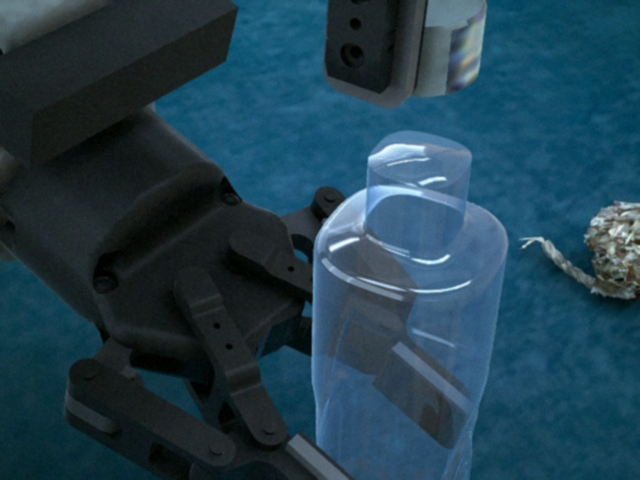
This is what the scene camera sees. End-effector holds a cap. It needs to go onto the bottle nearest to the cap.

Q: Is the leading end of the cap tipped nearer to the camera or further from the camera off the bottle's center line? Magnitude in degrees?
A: 1° nearer
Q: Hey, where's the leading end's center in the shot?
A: [410, 64]
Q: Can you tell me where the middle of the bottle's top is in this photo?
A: [420, 157]
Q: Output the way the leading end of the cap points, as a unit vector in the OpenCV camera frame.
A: [-0.01, 0.80, 0.60]
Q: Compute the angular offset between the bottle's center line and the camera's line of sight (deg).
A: 56
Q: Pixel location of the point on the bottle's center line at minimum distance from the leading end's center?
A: [426, 64]
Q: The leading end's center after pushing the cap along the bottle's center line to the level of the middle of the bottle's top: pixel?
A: [404, 157]
